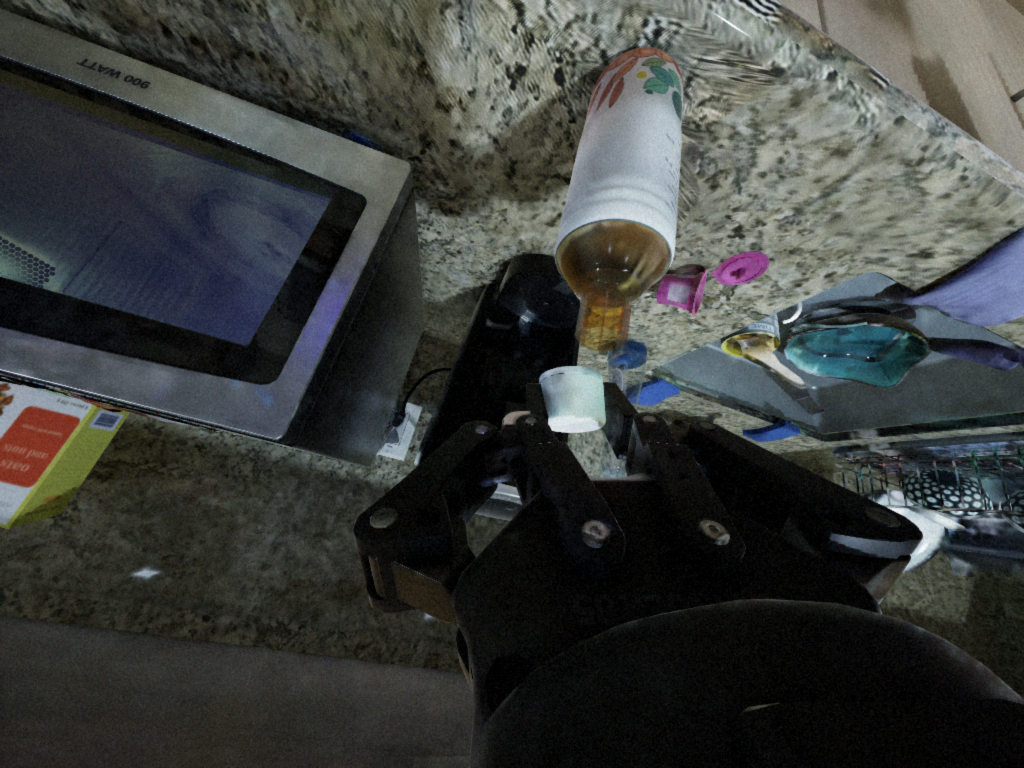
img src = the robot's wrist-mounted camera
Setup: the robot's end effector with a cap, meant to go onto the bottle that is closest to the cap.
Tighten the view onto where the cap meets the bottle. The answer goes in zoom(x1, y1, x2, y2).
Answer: zoom(490, 290, 670, 470)
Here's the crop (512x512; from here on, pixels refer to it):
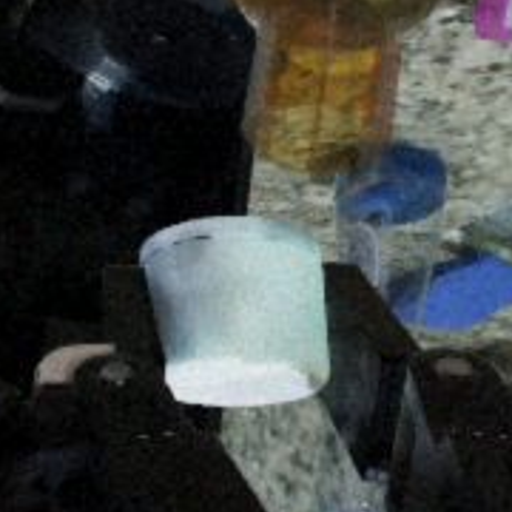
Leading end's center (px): (228, 252)
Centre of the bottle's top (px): (314, 139)
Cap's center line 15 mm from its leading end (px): (230, 331)
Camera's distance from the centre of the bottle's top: 17.9 cm
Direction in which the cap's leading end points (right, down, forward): [0.05, -0.92, 0.38]
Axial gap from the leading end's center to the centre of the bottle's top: 24.2 mm
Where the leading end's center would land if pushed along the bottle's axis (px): (249, 134)
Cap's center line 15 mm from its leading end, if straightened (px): (214, 330)

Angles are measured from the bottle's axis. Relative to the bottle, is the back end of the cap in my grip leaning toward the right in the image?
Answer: Yes

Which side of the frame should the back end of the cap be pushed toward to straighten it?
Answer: Left

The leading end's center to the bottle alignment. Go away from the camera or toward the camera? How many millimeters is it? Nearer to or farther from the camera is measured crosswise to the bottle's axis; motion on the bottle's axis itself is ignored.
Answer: Toward, 1.2 mm
